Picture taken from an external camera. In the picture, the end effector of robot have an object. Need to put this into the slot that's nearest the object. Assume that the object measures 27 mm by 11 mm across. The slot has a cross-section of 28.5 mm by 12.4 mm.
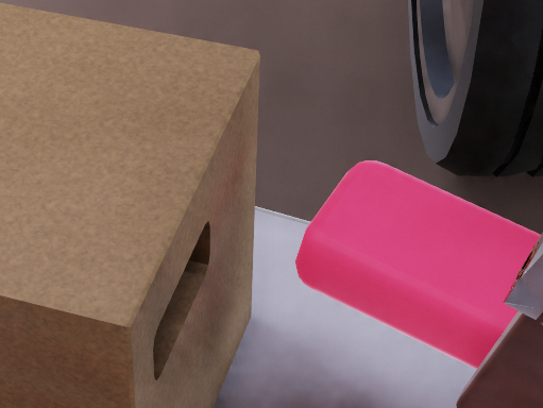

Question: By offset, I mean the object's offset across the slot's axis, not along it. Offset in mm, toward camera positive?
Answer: -15.3 mm
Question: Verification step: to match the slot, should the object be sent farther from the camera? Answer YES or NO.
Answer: NO
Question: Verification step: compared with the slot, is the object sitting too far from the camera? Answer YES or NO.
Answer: YES
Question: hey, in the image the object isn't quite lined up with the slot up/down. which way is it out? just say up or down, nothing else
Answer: up
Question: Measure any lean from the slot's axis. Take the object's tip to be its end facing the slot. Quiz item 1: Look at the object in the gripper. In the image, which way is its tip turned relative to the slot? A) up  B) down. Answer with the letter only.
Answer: A
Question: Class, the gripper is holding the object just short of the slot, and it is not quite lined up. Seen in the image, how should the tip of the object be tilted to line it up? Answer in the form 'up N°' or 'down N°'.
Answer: down 13°
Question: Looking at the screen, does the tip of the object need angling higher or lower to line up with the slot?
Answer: Lower
